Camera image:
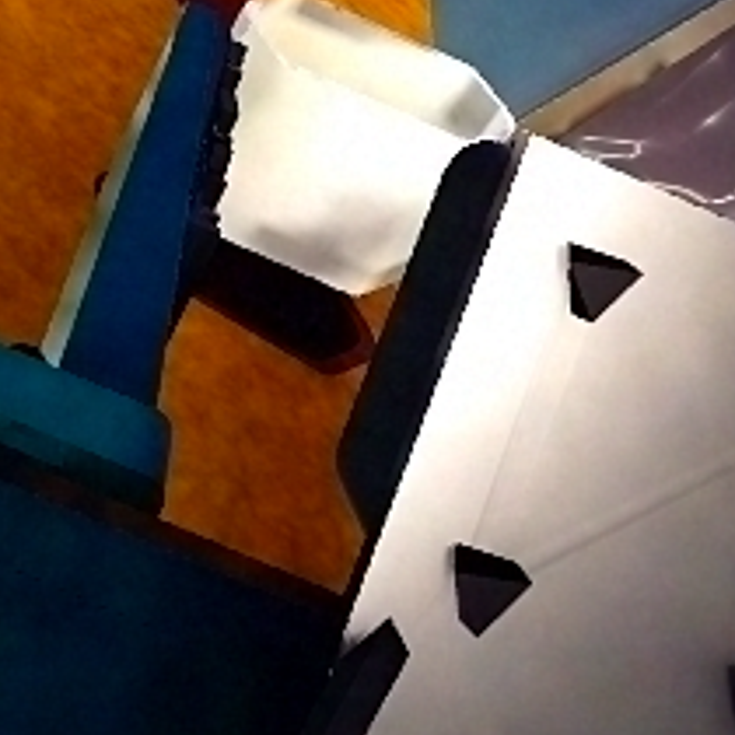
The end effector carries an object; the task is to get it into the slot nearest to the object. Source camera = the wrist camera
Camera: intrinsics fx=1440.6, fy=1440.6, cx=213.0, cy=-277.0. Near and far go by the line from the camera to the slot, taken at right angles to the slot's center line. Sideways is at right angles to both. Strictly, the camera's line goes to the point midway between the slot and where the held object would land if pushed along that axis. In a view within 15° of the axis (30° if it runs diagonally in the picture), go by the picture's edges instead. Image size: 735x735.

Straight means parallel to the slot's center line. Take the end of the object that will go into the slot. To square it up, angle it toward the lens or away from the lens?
Toward the lens
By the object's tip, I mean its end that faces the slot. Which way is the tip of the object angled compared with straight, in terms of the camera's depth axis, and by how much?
Away from the camera, 13°
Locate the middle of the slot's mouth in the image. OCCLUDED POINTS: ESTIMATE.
[237, 266]
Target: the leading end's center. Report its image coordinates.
[278, 220]
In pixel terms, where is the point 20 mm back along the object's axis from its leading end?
[341, 124]
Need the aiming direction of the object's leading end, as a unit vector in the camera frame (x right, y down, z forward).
[-0.37, 0.77, 0.52]
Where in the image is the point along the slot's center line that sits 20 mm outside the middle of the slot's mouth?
[321, 165]
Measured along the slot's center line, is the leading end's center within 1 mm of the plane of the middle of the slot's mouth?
No
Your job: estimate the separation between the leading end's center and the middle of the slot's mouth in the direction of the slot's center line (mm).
9.7
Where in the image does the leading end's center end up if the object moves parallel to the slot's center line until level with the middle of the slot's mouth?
[238, 268]
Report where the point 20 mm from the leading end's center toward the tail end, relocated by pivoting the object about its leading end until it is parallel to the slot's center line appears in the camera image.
[365, 116]
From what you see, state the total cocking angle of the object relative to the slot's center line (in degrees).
14
